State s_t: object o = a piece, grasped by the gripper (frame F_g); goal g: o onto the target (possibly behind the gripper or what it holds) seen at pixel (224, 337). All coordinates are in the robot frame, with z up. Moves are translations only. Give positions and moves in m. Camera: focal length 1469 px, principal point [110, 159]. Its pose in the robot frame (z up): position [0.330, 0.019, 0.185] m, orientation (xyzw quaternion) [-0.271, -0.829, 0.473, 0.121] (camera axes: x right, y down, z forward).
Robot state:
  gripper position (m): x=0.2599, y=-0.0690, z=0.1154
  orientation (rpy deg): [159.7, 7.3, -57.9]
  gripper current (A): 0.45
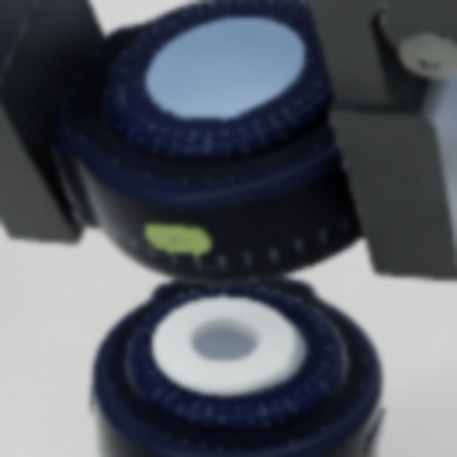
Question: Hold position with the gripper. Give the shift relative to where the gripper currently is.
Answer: x=0.0000, y=0.0000, z=0.0000
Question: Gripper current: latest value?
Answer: 0.45 A
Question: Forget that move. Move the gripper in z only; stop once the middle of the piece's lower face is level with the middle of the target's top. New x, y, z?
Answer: x=0.2599, y=-0.0690, z=0.0950
